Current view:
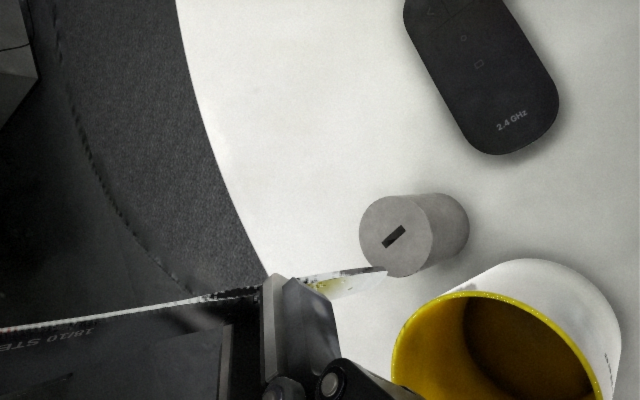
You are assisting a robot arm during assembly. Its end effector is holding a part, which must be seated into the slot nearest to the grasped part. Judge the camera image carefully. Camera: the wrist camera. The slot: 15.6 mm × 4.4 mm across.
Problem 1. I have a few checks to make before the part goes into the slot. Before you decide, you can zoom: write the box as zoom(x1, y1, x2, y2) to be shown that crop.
zoom(280, 190, 420, 330)
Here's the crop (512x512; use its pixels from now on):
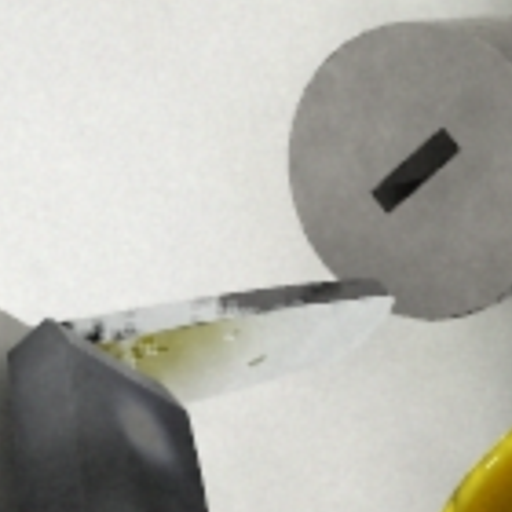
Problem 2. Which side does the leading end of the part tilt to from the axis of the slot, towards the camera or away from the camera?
away
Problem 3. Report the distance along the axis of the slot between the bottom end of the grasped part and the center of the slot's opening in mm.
14.2 mm
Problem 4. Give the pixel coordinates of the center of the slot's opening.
[414, 171]
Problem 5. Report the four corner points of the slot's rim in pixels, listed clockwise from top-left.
[369, 191], [443, 126], [461, 150], [387, 215]
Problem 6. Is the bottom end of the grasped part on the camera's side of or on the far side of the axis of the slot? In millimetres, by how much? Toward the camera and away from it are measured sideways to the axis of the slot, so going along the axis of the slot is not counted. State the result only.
6.1 mm to the far side
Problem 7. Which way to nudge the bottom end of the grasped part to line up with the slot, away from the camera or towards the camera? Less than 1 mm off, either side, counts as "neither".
towards
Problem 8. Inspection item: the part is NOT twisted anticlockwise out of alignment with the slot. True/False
False
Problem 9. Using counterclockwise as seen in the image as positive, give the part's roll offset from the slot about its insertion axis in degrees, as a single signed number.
11
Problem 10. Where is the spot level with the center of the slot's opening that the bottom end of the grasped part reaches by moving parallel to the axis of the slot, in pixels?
[417, 298]
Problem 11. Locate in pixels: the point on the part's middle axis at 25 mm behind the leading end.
[289, 333]
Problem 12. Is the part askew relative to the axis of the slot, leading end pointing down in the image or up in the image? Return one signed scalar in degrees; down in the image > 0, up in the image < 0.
4
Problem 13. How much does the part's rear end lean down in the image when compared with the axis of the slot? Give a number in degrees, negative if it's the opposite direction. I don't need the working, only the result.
-4
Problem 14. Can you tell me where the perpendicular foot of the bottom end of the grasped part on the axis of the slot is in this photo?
[367, 182]
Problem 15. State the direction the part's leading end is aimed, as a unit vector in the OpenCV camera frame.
[0.52, 0.06, 0.85]
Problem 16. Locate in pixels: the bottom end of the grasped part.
[370, 316]
